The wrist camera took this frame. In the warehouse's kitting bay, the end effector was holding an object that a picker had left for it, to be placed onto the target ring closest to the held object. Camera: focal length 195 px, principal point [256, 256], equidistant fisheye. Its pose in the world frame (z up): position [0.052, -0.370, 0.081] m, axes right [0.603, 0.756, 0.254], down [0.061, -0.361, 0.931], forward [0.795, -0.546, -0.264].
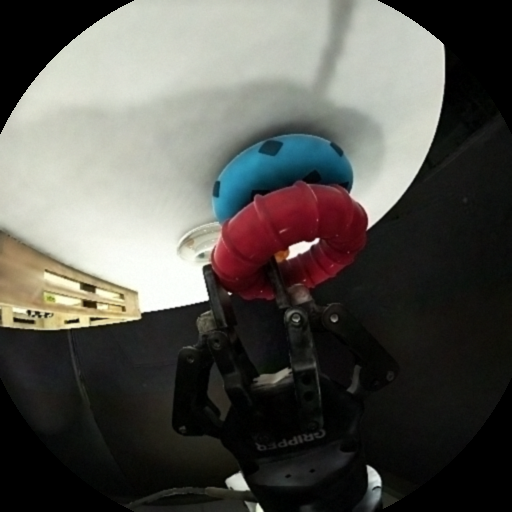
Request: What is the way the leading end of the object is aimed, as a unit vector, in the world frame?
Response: [0.21, -0.17, -0.96]
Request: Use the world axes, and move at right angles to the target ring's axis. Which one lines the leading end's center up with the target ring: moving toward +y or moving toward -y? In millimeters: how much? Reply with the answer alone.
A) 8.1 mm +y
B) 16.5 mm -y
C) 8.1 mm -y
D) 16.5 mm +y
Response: A
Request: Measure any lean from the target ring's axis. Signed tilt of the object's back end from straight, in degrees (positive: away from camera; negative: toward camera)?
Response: -15°
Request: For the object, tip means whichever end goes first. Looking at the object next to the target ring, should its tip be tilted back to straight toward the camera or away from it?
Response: Its tip should be tilted back toward the camera.
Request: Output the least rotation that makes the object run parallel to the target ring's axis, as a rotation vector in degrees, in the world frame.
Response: [10, 12, 0]
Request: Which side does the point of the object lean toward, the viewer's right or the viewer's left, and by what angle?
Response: The viewer's left, 4°
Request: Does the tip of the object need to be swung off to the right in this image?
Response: Yes.
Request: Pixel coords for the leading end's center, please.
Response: [286, 234]
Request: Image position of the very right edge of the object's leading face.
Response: [344, 210]
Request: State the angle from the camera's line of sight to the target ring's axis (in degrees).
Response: 66
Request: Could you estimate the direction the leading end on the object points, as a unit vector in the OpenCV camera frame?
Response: [-0.24, -0.82, 0.51]
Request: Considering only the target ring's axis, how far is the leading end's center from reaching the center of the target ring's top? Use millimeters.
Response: 11.2 mm
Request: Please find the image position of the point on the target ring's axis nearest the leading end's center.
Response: [298, 229]
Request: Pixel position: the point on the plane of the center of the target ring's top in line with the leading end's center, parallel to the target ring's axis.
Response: [281, 219]
